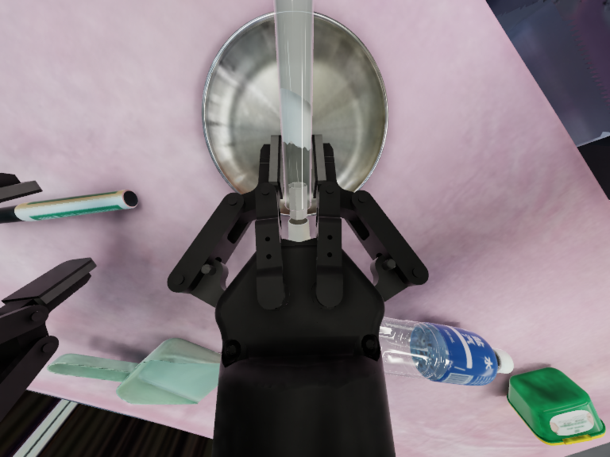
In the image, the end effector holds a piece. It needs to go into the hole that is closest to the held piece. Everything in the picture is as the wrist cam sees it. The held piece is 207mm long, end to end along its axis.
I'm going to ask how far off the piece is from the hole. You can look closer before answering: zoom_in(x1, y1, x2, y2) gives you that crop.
zoom_in(230, 140, 330, 240)
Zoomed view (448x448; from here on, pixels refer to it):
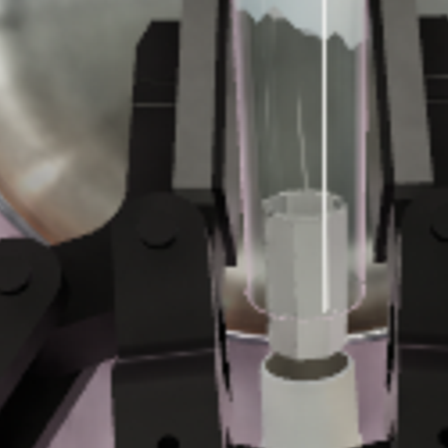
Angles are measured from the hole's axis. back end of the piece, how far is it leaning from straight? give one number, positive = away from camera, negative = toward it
-5°
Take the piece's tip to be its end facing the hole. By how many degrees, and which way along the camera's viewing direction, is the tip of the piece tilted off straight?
5° away from the camera
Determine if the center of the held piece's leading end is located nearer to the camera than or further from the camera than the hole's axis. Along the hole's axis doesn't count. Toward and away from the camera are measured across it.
nearer
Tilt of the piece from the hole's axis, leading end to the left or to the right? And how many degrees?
left, 2 degrees
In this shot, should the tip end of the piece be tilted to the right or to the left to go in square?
It should be tilted to the right.
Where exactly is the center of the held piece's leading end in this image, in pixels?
x=306, y=340
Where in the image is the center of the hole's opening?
x=307, y=362
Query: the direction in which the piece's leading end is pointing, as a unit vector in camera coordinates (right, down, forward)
[0.00, 0.84, 0.54]
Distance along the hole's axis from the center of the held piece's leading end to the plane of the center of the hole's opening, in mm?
7.7 mm
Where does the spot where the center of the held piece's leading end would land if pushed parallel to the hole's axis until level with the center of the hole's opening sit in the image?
x=308, y=378
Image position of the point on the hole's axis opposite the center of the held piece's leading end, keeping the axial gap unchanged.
x=305, y=326
